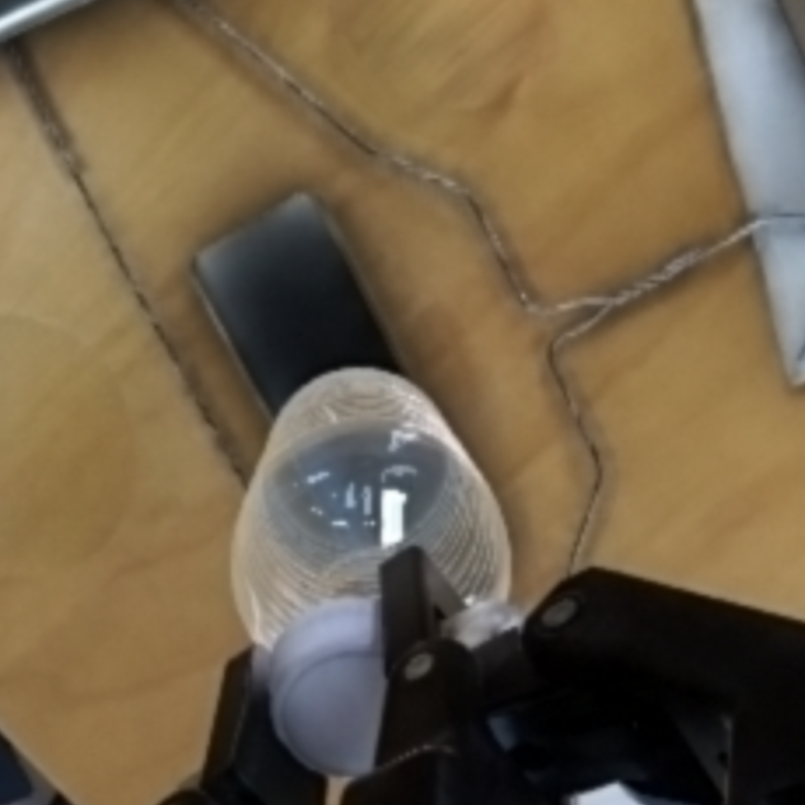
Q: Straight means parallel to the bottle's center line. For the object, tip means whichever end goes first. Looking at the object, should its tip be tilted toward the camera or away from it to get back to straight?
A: away

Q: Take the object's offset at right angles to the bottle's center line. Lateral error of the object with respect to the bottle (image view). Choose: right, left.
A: Left

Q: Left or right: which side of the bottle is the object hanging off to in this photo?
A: left
